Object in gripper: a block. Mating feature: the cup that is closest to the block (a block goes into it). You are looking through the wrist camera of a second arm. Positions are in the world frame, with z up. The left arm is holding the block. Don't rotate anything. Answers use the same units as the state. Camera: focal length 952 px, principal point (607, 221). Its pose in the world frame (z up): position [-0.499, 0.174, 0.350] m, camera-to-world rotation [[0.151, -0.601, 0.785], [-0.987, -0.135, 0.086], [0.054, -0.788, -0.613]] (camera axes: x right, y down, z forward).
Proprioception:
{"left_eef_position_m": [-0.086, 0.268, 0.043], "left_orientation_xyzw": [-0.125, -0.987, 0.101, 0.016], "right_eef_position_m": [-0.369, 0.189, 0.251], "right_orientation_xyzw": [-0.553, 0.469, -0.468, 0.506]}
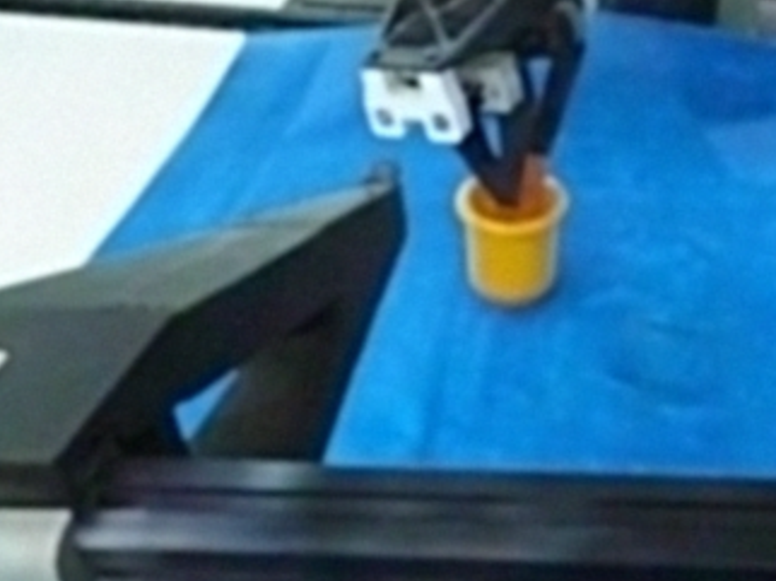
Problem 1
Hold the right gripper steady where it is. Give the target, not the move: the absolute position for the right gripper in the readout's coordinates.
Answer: [-0.369, 0.189, 0.251]
